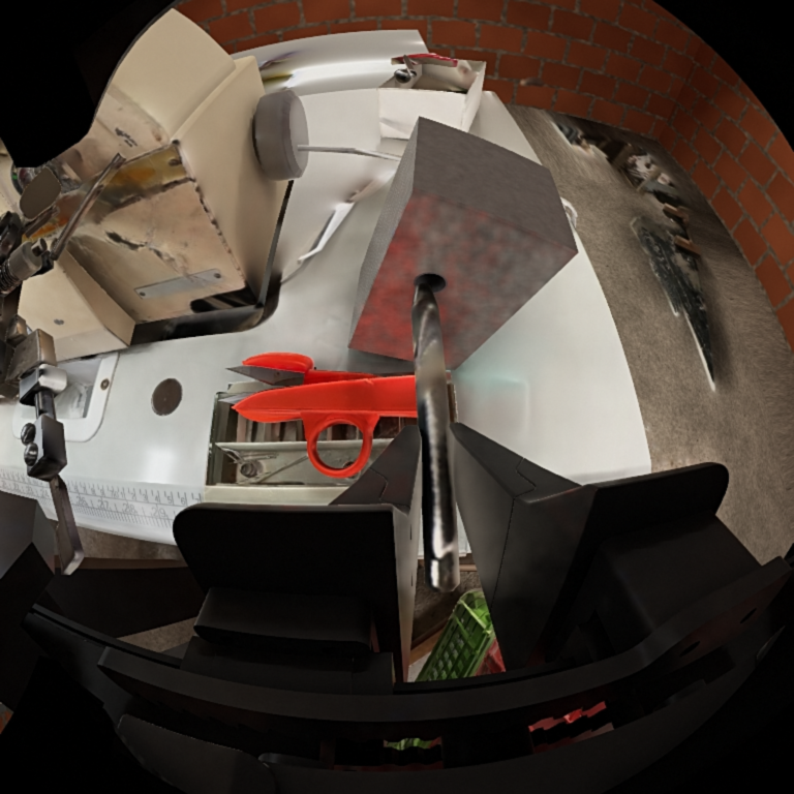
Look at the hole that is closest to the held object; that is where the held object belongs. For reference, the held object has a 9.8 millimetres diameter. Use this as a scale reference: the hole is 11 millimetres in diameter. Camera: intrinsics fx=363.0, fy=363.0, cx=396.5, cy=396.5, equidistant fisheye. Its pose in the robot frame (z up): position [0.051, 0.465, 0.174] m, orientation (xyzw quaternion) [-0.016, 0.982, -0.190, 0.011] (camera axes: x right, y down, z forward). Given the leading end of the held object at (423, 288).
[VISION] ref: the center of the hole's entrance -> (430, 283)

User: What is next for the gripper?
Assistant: Swing the held object's back end 6° left, pivoting on its leading end. Move the held object 2.7 mm right. Then guide it straight in.
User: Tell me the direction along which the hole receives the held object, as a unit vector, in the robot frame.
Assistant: [-0.04, -1.00, 0.00]
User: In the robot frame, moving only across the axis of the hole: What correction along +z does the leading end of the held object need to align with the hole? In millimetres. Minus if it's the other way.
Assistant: 0.5
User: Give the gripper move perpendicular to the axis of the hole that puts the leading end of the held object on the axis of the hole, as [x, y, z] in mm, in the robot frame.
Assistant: [-2.7, 0.1, 0.5]
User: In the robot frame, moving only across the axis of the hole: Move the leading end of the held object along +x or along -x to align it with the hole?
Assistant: -x
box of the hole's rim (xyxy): [415, 273, 445, 292]
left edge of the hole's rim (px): (415, 282)
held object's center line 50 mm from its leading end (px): (433, 420)
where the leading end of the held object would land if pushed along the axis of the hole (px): (423, 283)
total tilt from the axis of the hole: 6°
